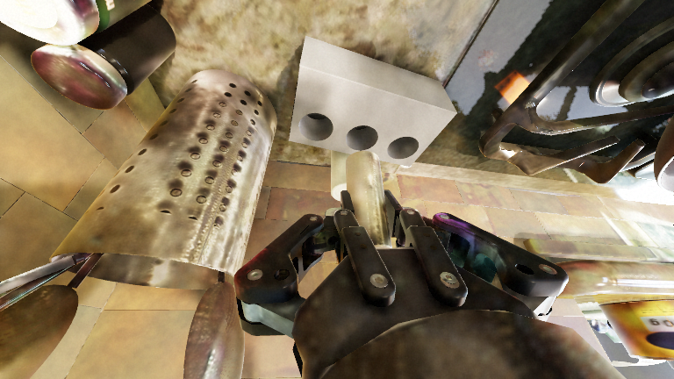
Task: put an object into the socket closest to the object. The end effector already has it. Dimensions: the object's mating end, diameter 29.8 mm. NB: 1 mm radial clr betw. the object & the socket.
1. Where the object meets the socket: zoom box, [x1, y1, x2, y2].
[280, 70, 450, 240]
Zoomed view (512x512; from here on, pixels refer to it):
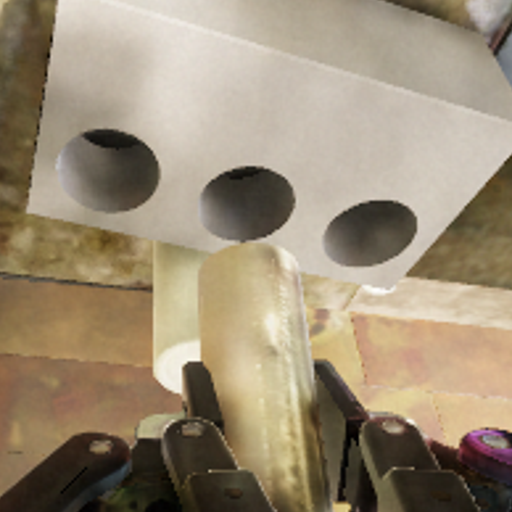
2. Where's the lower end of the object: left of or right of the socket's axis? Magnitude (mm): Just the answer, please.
Left, 2 mm
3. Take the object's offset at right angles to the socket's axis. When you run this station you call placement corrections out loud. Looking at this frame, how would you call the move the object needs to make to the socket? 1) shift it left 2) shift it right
2
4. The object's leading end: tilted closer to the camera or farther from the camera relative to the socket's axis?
Closer
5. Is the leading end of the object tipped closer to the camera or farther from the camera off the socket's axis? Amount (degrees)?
Closer, 4 degrees
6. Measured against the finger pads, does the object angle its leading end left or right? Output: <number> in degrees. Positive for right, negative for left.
1
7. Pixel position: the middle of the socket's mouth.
[245, 206]
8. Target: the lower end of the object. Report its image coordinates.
[247, 274]
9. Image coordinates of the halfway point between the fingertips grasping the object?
[252, 395]
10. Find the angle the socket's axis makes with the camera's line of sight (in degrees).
42 degrees
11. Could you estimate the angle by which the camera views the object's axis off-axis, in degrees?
52 degrees
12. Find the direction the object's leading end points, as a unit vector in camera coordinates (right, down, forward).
[-0.01, -0.86, 0.51]
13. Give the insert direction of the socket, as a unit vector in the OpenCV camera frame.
[0.00, -0.82, 0.58]
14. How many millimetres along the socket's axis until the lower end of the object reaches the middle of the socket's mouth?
32 mm
